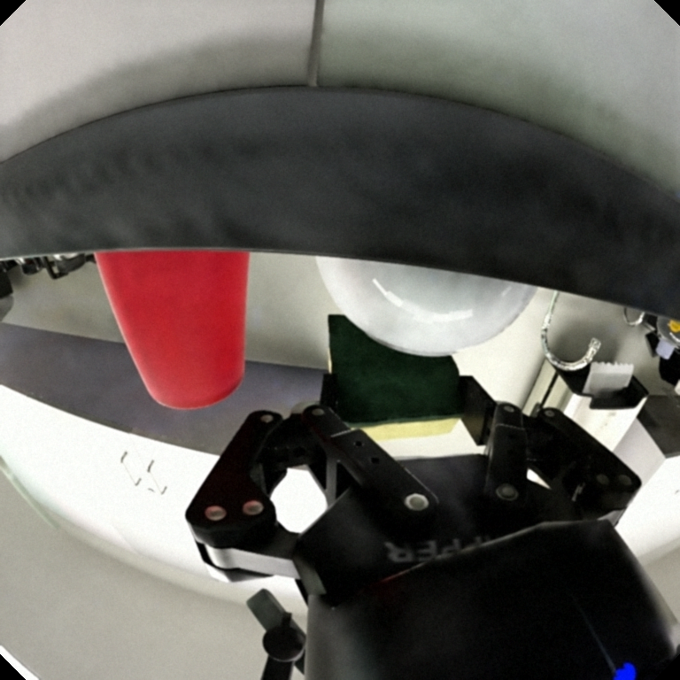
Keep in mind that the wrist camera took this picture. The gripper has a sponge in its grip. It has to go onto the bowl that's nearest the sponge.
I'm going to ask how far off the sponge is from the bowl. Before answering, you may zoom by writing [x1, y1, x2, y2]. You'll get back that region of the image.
[280, 270, 540, 530]
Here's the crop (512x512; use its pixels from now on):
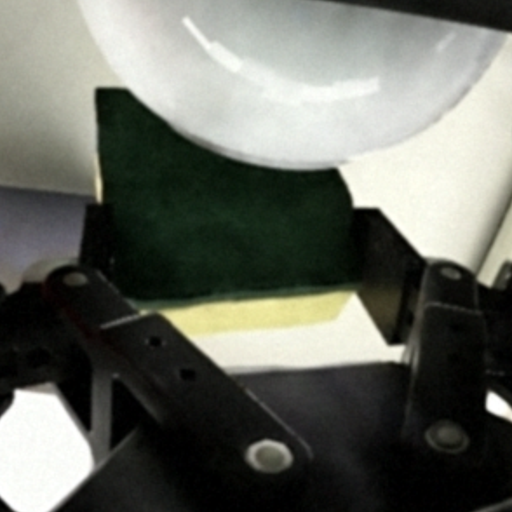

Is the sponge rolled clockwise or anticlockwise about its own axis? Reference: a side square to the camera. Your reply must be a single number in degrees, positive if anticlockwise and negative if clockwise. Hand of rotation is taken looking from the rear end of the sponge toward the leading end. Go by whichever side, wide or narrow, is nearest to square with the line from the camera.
-21.3

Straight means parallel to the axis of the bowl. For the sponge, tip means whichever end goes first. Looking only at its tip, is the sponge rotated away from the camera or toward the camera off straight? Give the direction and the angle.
Toward the camera, 16.0°

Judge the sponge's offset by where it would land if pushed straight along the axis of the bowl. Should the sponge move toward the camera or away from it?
away

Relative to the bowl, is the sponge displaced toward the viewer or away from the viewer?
Toward the viewer
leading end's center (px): (226, 172)
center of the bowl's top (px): (265, 108)
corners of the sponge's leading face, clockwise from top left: (93, 83), (306, 82), (382, 280), (107, 300)
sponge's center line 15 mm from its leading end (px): (217, 205)
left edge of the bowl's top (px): (154, 87)
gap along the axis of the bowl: 18.7 mm
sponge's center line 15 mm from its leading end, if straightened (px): (217, 215)
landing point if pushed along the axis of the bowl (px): (237, 113)
